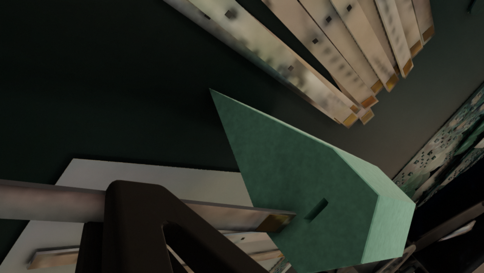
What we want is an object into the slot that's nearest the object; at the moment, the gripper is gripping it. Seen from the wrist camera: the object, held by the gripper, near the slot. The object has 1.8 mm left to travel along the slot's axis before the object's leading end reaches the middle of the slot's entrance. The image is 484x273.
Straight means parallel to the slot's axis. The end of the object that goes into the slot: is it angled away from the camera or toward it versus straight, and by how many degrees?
Toward the camera, 11°

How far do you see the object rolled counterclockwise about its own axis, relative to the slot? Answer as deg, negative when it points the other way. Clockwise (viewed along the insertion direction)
-2

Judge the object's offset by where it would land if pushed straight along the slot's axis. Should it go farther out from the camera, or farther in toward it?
Farther in toward the camera, 9 mm.

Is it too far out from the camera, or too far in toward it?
Too far out from the camera, 9 mm.

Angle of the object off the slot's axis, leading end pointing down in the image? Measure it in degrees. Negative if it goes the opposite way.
1

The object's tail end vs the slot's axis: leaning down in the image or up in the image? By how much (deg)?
1° up
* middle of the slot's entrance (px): [315, 211]
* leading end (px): [287, 222]
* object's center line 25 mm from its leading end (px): [234, 218]
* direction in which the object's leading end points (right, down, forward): [0.68, 0.18, 0.72]
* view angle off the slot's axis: 23°
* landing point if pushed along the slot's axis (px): [289, 222]
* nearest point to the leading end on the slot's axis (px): [313, 211]
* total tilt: 11°
